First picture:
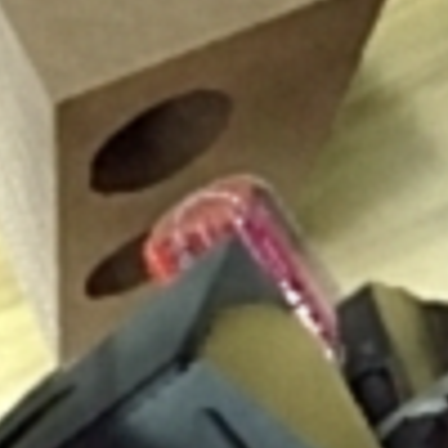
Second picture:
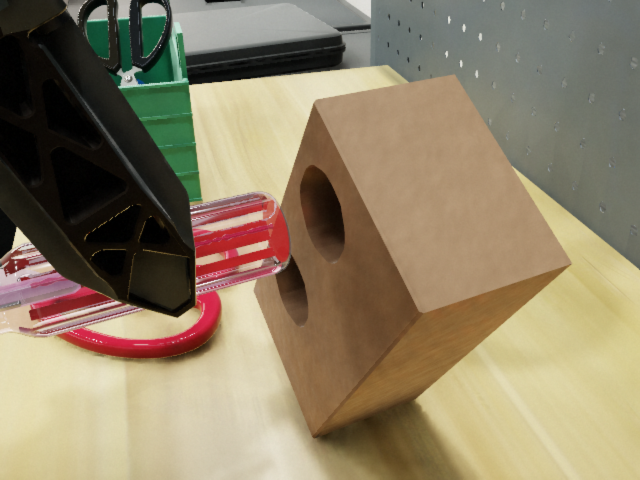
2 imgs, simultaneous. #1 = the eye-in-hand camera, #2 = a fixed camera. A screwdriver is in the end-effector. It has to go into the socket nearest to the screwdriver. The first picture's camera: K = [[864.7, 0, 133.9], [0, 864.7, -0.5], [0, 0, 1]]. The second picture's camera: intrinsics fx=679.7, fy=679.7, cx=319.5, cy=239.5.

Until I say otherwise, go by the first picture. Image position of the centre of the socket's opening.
(163, 143)
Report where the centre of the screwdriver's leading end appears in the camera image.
(201, 211)
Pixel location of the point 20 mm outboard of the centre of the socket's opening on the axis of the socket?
(228, 249)
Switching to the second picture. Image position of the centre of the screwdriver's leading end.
(278, 229)
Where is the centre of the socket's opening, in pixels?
(321, 214)
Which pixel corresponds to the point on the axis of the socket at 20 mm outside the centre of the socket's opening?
(251, 232)
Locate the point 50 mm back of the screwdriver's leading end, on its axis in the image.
(83, 278)
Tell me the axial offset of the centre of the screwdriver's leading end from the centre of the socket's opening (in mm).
12.3 mm
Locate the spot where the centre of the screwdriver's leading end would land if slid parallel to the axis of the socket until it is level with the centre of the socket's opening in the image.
(320, 218)
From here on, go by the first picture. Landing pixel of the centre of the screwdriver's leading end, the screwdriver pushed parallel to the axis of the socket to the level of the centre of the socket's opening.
(162, 148)
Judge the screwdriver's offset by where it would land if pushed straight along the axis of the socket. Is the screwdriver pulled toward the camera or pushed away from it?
pushed
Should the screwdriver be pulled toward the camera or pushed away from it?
pulled
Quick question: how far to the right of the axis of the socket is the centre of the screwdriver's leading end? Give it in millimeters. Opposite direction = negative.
-0.5
